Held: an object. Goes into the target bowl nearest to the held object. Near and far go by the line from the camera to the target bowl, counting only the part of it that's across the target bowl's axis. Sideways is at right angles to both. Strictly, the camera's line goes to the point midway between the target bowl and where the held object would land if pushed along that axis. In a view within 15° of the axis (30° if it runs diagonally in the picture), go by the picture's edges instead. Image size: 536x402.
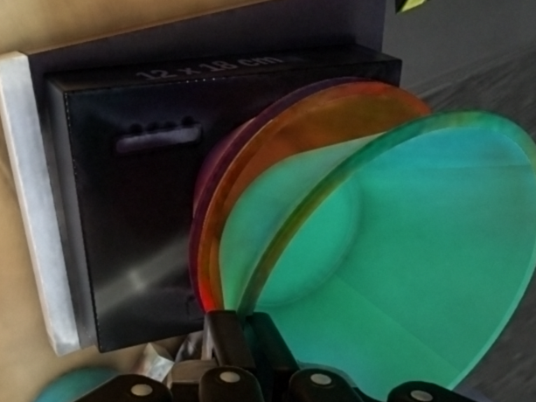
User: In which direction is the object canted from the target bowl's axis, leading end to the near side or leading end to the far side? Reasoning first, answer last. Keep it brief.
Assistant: If it were straight, the object would be seen about 42° from end-on
It's seen about 46° from end-on
Its tail end leans 46 - 42 = 4° to the far side, so its leading end points to the near side
Answer: near side

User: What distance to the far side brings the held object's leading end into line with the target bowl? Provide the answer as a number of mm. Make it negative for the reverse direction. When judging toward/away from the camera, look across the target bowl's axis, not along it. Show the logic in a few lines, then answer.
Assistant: Leading end at [289, 232], target bowl at [334, 237]
Gap along the axis ≈ 4.0 mm
Pushed straight in, it lands at [284, 228]
Its miss has a component of 46.6 px to the near side
Scale that way ≈ 1.88 px/mm
Offset = 46.6 / 1.88 = 24.8 mm
Answer: 24.8
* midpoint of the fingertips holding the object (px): [234, 342]
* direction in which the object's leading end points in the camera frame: [-0.41, -0.47, 0.78]
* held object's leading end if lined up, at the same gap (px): [340, 241]
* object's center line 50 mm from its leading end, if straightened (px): [380, 292]
